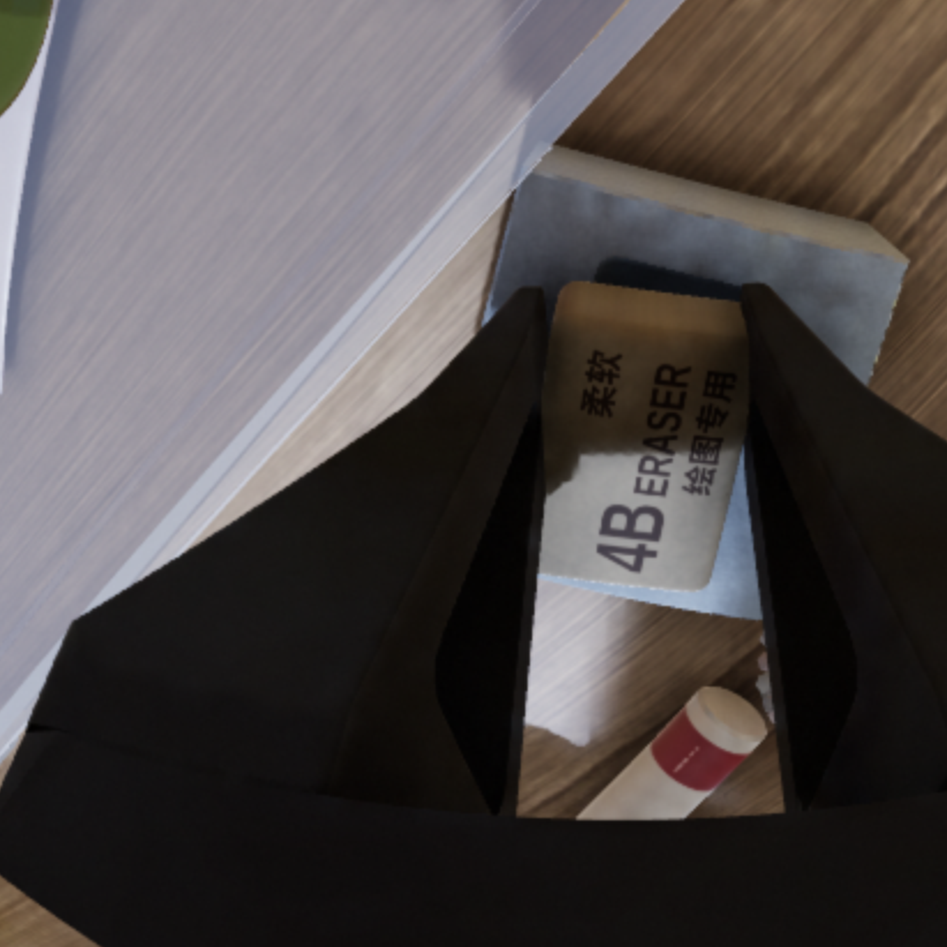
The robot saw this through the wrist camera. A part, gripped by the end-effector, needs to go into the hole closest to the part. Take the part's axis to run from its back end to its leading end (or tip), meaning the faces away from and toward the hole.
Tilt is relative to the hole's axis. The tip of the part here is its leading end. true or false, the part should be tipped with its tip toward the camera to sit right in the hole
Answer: false
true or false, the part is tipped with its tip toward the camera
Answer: true
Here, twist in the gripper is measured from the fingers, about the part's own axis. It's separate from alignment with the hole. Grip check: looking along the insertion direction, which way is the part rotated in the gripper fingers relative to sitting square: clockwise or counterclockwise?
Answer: Clockwise
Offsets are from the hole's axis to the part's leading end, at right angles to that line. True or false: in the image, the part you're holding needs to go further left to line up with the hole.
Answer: False
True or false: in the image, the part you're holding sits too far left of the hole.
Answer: True
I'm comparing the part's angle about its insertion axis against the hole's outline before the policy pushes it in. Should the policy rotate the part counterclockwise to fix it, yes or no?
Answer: No.
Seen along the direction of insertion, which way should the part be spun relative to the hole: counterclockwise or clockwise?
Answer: It should be spun clockwise.
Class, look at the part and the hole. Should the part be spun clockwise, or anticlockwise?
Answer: clockwise
